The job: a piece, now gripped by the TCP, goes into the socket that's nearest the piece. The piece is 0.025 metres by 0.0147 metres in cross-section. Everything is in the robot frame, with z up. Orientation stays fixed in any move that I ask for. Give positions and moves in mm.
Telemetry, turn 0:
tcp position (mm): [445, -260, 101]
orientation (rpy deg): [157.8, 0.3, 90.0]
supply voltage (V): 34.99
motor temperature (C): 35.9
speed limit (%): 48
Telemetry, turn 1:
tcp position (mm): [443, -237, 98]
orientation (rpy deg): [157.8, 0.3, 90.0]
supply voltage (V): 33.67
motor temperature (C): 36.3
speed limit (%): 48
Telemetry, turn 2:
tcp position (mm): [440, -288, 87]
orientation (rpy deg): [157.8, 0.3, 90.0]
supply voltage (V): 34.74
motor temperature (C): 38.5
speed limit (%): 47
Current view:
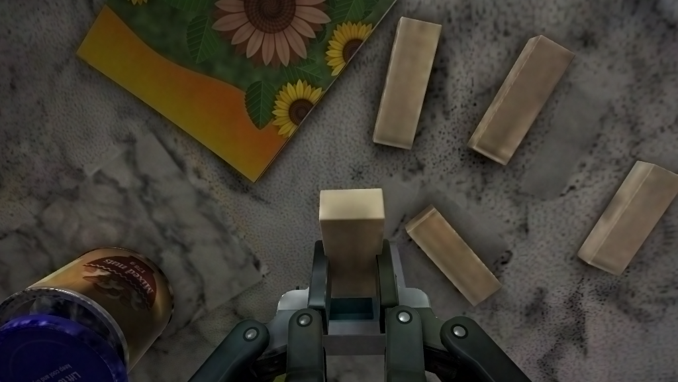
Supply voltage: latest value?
34.74 V

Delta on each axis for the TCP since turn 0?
[-5, -28, -14]
